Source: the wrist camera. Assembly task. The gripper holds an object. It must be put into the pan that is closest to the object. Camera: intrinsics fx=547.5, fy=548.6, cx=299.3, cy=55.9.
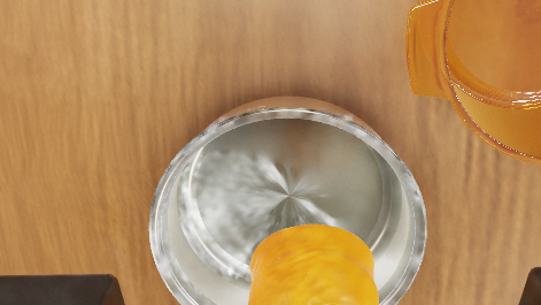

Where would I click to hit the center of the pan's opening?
[288, 238]
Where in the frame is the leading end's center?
[312, 264]
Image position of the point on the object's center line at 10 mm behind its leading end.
[312, 293]
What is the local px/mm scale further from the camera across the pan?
2.5
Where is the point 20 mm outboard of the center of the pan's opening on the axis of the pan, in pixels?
[286, 277]
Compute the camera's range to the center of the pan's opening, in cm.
20.0 cm
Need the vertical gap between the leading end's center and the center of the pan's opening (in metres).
0.0214 m
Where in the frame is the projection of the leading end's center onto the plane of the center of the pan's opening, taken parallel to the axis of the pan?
[310, 223]
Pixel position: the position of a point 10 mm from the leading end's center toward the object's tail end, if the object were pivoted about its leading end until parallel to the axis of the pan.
[312, 287]
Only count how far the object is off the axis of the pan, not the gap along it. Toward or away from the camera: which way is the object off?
Toward the camera
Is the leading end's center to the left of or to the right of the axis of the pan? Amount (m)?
Right, 0.0079 m
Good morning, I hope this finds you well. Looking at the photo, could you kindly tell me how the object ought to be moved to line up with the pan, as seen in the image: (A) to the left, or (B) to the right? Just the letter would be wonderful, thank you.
A
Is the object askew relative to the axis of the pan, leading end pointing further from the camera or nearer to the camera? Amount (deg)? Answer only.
Nearer, 15 deg
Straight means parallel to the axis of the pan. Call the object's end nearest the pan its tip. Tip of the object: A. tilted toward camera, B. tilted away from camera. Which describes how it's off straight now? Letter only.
A
